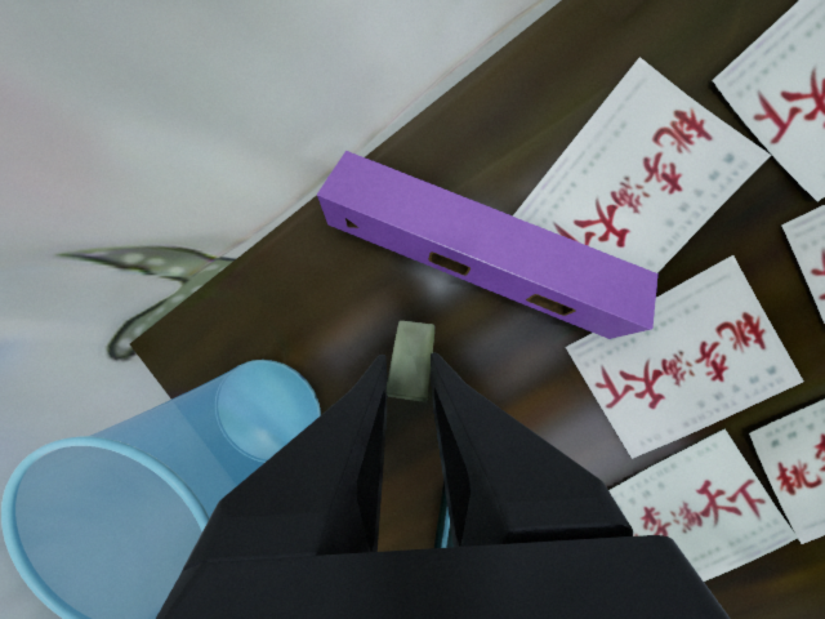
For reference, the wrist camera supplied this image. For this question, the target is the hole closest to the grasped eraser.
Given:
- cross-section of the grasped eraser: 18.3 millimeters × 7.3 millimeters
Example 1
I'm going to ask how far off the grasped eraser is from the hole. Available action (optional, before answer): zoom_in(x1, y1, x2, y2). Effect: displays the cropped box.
zoom_in(340, 200, 560, 420)
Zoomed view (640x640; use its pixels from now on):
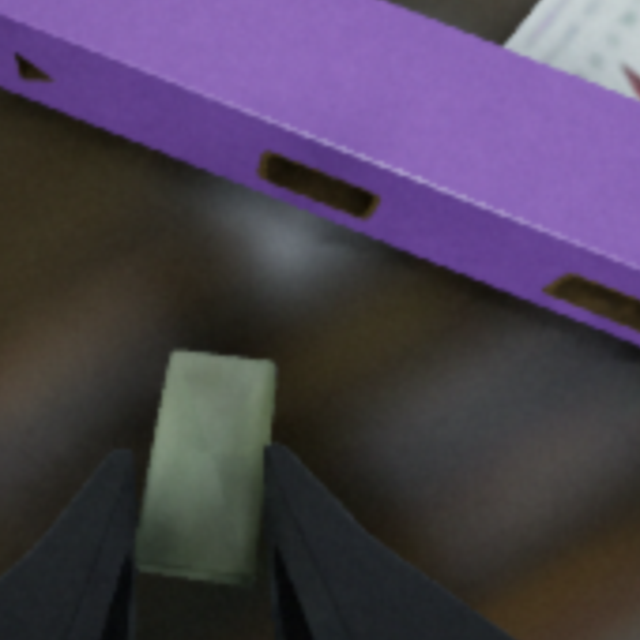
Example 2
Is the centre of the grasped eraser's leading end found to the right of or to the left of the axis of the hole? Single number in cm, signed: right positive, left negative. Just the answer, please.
-0.35
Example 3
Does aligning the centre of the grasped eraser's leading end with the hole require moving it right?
yes
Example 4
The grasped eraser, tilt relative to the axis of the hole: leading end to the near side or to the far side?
far side
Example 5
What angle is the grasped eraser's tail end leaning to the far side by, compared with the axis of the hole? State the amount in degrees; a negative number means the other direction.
-12.9
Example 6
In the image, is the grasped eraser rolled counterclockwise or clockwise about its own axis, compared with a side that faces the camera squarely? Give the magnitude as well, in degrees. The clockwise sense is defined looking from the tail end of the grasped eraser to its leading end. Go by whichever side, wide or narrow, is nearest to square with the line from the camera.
3.0° counterclockwise
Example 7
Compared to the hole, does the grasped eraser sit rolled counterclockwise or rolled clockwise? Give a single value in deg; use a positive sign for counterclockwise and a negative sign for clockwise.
8.5
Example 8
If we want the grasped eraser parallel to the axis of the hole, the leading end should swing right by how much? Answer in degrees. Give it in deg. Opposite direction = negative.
12.6
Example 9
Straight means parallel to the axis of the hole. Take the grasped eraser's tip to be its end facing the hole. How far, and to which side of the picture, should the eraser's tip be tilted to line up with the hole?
12.6° to the right
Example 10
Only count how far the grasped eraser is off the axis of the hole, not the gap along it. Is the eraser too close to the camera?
No.
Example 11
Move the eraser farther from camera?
No
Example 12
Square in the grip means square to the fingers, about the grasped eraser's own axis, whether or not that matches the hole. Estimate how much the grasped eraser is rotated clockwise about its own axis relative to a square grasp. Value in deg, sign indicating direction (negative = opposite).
-0.2
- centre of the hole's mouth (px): (317, 186)
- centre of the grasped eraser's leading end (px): (224, 362)
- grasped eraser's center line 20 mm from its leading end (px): (207, 472)
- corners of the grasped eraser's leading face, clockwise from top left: (170, 346), (278, 359), (275, 378), (172, 366)
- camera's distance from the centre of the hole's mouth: 14.0 cm
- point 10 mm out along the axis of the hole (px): (298, 232)
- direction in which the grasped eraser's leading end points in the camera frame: [0.14, -0.85, 0.51]
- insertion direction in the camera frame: [0.37, -0.87, 0.31]
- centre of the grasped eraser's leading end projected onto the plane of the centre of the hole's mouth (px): (295, 189)
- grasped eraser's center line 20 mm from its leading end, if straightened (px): (179, 470)
